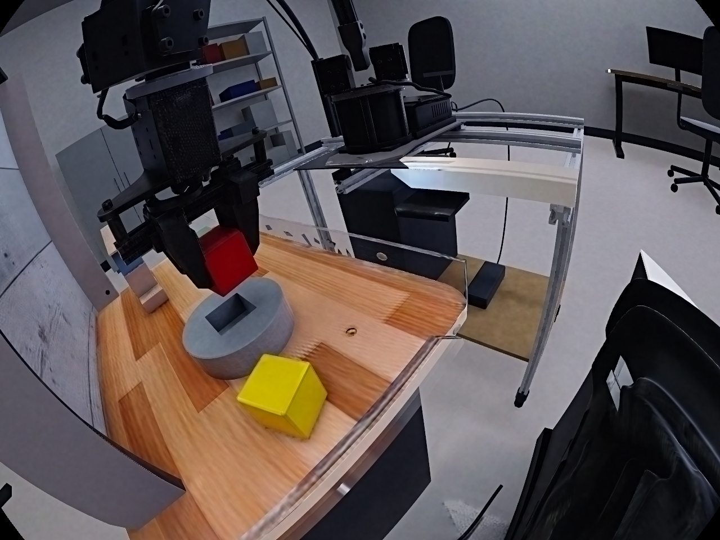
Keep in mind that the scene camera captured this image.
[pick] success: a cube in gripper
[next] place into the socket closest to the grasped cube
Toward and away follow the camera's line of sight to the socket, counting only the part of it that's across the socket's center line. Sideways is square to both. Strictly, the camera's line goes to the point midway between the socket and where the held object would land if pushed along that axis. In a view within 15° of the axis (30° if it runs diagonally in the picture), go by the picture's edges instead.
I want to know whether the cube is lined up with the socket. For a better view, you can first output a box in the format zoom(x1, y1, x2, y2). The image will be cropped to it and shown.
zoom(180, 220, 360, 400)
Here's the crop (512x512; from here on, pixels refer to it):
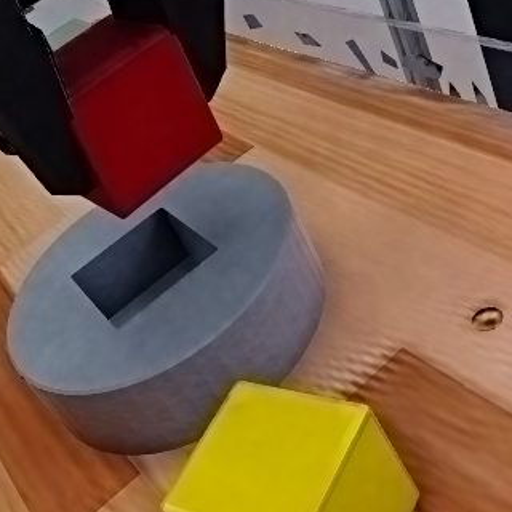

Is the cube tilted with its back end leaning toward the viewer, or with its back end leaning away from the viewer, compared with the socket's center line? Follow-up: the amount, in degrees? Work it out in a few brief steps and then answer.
Bottom at (143, 166)
20 mm back along its center line: (102, 89)
If it were straight, that would be at (102, 89)
The difference has a component of 0.4 px away from the viewer
At about 1.63 px/mm, that's 0.4 / 1.63 = 0.2 mm
Its back end leans asin(0.2 / 20) = 1° that way, so its bottom points toward the viewer
So: 1° away

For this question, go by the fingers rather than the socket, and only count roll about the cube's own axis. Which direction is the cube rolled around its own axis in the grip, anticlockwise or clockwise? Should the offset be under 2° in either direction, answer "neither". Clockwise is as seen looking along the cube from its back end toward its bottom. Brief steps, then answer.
Across its bottom, its midline runs from (94, 205) to (190, 129)
Square in the fingers, that would run from (95, 205) to (190, 129)
So it's rolled about 1° clockwise
So: neither

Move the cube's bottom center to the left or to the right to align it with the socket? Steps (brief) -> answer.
Bottom at (143, 166), socket at (140, 263)
Gap along the axis ≈ 27.0 mm
Pushed straight in, it lands at (195, 257)
Its miss has a component of 50.5 px to the right
Scale that way ≈ 4.11 px/mm
Offset = 50.5 / 4.11 = 12.3 mm
So: Left

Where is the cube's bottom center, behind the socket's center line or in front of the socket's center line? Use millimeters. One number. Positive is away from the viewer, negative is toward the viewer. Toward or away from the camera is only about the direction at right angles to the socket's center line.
-11.0

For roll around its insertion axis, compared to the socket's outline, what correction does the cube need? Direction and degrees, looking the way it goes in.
Clockwise 6°

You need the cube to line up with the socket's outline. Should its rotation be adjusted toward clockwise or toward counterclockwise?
It should be adjusted toward clockwise.

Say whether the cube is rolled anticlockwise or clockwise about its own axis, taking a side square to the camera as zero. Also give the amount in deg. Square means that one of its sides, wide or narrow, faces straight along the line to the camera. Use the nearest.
18° anticlockwise

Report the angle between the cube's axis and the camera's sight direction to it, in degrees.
65

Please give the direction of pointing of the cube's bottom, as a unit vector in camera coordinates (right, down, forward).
[0.23, 0.80, 0.55]

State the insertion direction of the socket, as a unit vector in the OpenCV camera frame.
[0.23, 0.80, 0.56]

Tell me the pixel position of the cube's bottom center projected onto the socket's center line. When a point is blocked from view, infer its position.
(86, 176)

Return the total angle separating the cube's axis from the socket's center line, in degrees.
1
